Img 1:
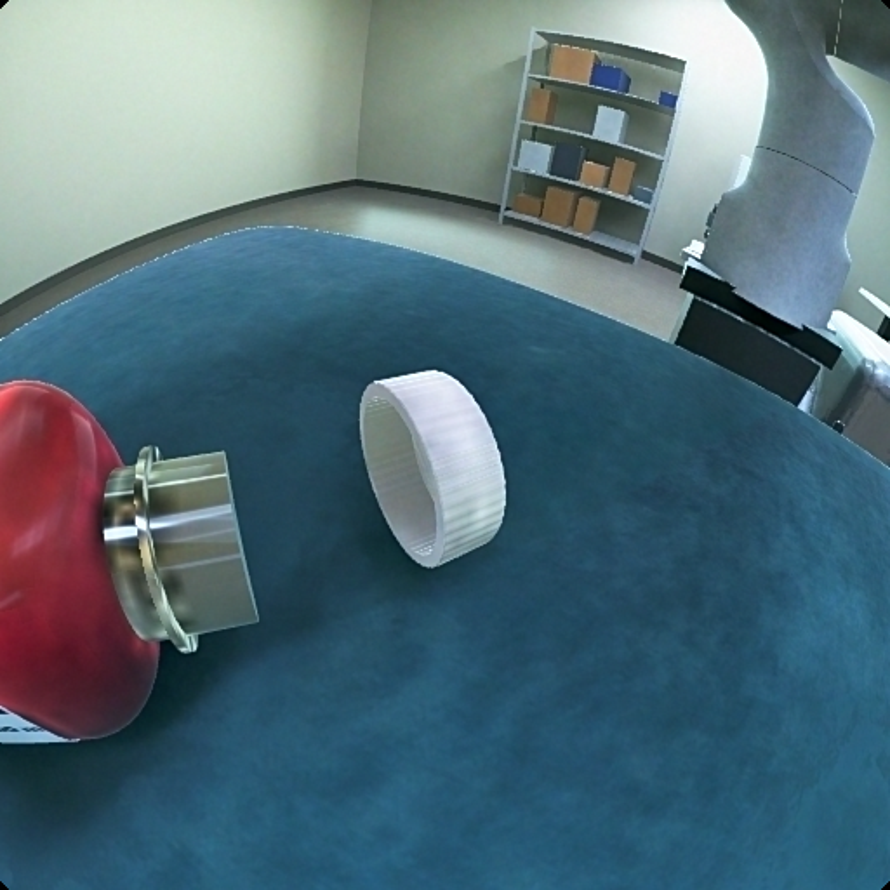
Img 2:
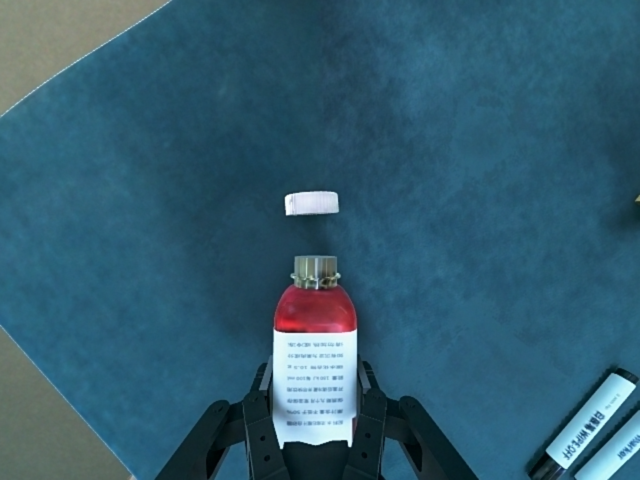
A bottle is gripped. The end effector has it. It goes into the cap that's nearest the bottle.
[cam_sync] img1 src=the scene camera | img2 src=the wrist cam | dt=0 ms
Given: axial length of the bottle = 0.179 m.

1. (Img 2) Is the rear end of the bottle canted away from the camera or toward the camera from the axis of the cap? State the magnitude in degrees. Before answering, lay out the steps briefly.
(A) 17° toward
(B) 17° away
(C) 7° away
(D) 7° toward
Leading end at [315, 256]
50 mm back along its center line: [315, 320]
If it were straight, that would be at [319, 317]
The difference has a component of 3.4 px toward the camera
At about 0.59 px/mm, that's 3.4 / 0.59 = 5.8 mm
Its rear end leans asin(5.8 / 50) = 7° that way, so its leading end points away from the camera
Final answer: D

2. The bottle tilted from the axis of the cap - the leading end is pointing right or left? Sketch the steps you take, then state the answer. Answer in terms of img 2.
Leading end at [315, 256]
50 mm back along its center line: [315, 320]
If it were straight, that would be at [319, 317]
The difference has a component of 4.3 px left
At about 1.26 px/mm, that's 4.3 / 1.26 = 3.4 mm
Its rear end leans asin(3.4 / 50) = 4° that way, so its leading end points right
Final answer: right

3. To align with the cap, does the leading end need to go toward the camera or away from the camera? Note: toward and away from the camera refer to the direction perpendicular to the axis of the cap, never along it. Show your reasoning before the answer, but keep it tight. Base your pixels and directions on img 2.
Img 2: leading end at [315, 256], cap at [312, 213]
Img 1: leading end at [239, 537], cap at [395, 477]
Let g be the gap along the axis, d the offset away from img 2's camera, and s the offset to the right in img 2
s ≈ 0.5 mm
In img 2 it looks 33.6 mm out along the axis: 1.0 g + 0.03 d = 33.6
In img 1 it looks 1.6 mm across the axis (down is positive): 0.63 d + 0.78 s = 1.6
Solving: g = 33.5 mm, d = 1.9 mm
Final answer: toward
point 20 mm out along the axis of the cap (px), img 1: [302, 508]
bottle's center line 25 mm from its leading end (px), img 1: [118, 557]
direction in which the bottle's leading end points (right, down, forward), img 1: [0.87, -0.14, 0.47]
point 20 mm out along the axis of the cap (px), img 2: [314, 239]
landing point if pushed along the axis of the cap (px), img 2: [313, 213]
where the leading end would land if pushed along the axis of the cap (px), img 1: [395, 485]

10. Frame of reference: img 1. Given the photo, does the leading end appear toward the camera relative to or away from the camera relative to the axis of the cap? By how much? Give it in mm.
1.3 mm away

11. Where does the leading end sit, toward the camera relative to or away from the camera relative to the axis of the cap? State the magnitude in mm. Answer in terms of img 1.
1.3 mm away
